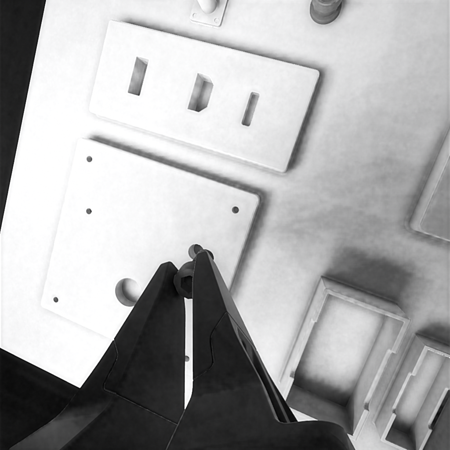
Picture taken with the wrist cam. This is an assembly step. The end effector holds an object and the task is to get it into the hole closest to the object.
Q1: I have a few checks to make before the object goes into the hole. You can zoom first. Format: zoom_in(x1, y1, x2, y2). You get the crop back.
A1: zoom_in(160, 210, 270, 320)
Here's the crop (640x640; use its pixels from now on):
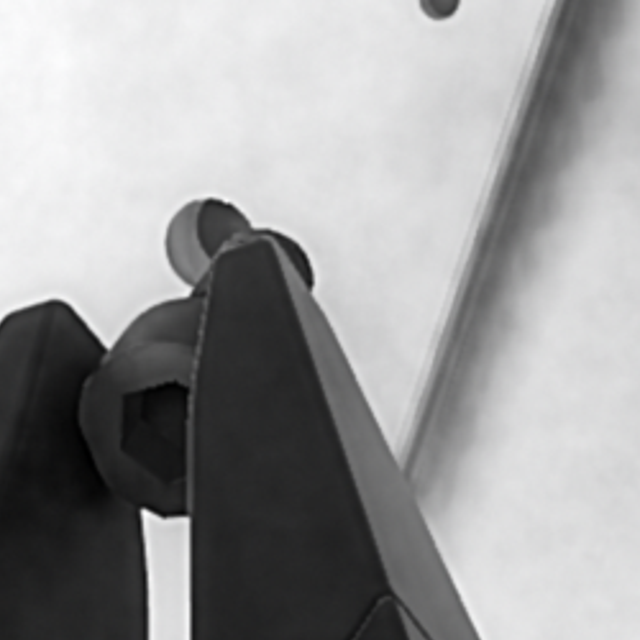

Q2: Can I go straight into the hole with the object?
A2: Not yet. Swing the object's tail end 4 degrees to the left and 10 degrees toward the top of the picture, pivoting on its leading end. Shift the object 11.8 mm to the left and 2.4 mm toward the bottom of the picture. Then guide it straight in.
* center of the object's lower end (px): (264, 273)
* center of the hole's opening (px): (210, 245)
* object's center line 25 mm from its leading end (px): (184, 410)
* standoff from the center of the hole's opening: 22.4 mm
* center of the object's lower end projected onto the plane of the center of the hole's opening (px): (332, 225)
